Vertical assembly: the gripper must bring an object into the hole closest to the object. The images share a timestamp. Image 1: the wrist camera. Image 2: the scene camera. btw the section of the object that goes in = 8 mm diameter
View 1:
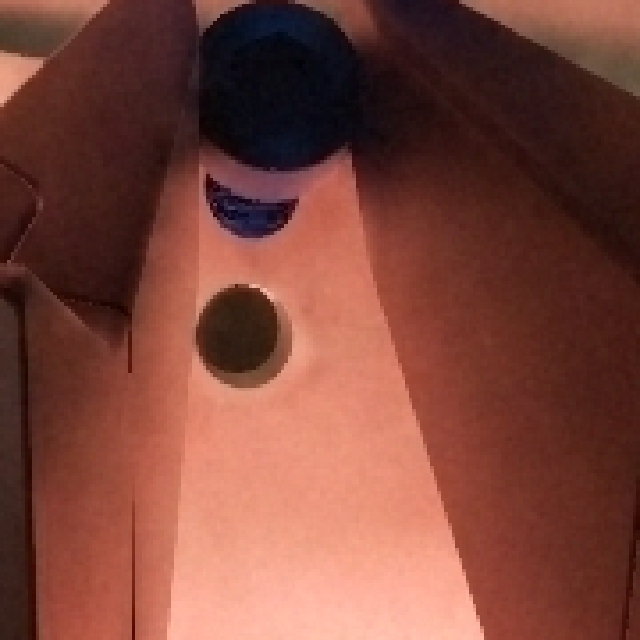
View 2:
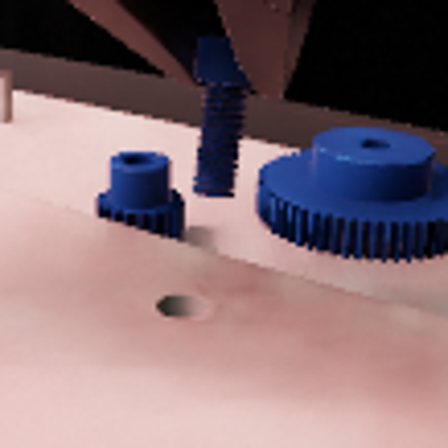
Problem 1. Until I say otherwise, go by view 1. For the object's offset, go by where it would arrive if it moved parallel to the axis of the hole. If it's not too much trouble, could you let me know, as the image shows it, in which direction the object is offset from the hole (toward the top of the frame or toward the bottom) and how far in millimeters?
Toward the top of the frame, 12.6 mm
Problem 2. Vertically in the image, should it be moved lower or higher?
Lower
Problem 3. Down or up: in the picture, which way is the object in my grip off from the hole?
up
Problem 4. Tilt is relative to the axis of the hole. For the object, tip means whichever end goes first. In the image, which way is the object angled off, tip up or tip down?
Tip down
